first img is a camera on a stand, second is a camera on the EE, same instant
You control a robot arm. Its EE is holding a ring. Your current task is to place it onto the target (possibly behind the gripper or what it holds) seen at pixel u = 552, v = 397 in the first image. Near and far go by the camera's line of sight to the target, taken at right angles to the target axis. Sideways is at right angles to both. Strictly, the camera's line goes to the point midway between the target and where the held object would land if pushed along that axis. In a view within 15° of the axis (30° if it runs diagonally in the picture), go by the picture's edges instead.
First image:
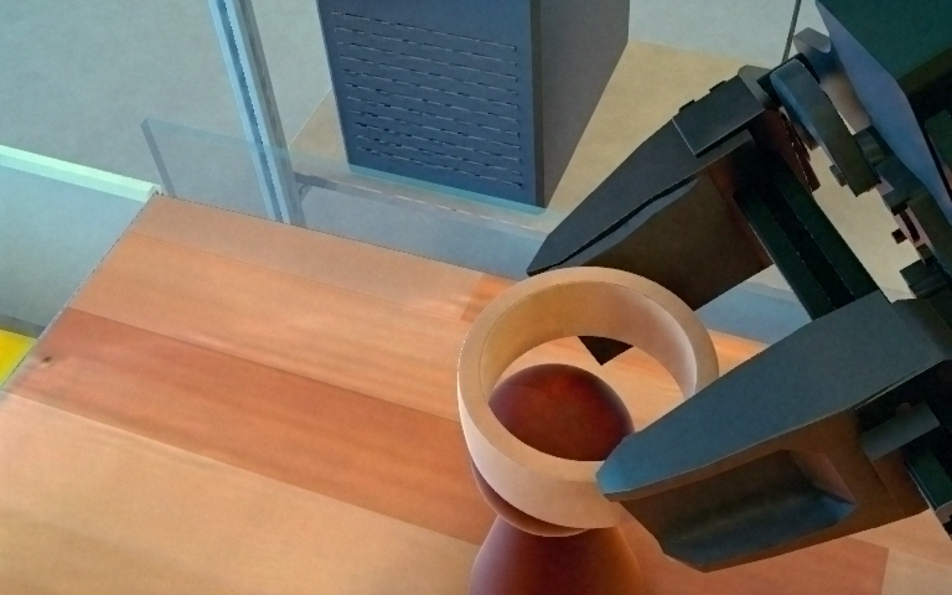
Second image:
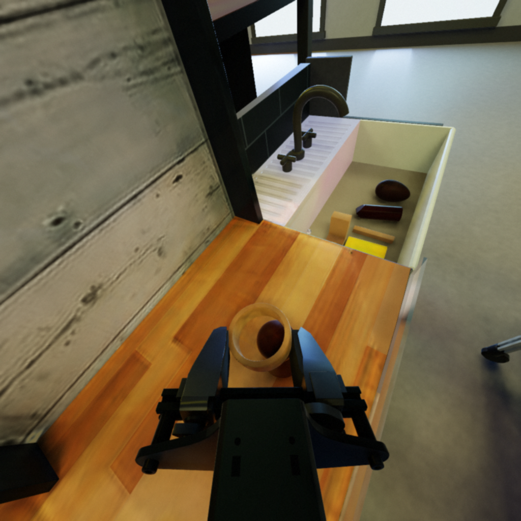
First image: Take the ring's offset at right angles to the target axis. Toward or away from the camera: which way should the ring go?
Away from the camera

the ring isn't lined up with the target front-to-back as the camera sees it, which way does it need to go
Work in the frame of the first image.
back, away from the camera

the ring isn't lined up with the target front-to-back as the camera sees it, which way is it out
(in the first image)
forward, toward the camera

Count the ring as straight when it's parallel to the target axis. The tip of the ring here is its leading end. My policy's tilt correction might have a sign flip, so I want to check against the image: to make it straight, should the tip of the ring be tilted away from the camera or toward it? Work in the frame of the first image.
The tip should be tilted toward the camera.

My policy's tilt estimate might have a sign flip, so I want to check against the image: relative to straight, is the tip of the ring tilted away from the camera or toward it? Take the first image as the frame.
The tip is tilted away from the camera.

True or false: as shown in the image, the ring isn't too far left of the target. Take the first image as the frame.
True
